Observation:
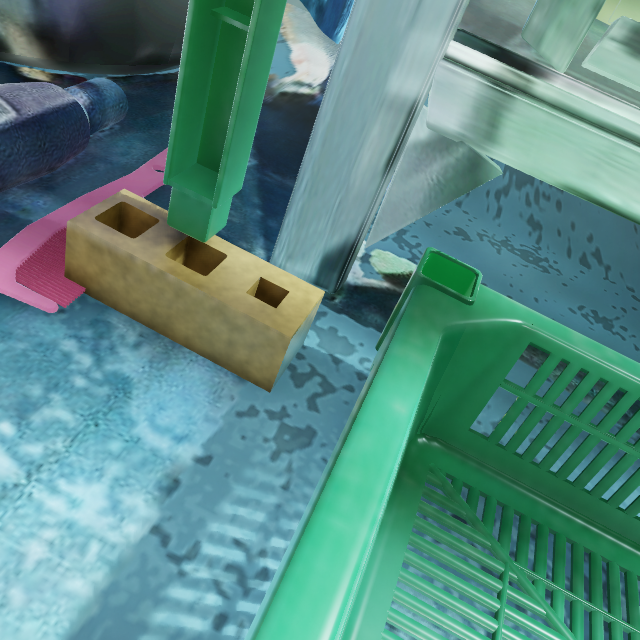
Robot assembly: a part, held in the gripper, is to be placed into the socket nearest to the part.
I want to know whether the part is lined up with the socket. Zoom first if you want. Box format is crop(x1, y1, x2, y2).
crop(80, 70, 330, 320)
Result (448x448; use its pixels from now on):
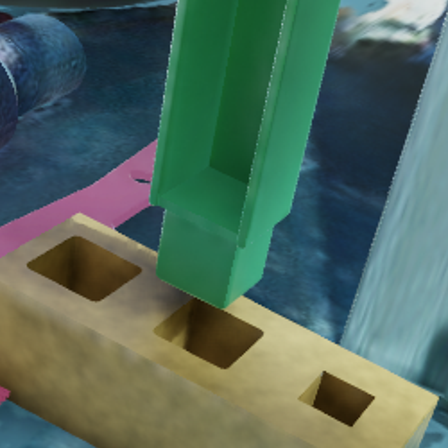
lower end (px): (208, 279)
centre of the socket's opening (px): (209, 332)
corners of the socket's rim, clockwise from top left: (149, 331), (195, 295), (266, 332), (225, 371)
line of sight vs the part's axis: 56.4 degrees
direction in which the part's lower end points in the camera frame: [-0.29, 0.72, 0.63]
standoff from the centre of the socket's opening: 5.8 mm
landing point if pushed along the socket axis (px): (203, 302)
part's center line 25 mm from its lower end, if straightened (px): (231, 173)
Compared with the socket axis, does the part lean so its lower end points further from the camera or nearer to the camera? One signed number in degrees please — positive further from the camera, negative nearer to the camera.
-0.1
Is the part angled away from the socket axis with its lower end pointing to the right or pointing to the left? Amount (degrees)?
0.9 degrees right
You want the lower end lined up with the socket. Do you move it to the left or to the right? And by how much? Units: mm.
2.5 mm right
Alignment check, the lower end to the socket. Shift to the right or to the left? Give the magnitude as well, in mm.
2.5 mm right
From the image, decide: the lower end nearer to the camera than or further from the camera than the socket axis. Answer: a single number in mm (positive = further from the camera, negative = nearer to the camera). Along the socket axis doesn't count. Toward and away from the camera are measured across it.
9.9
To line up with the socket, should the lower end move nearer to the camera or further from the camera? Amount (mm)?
9.9 mm nearer
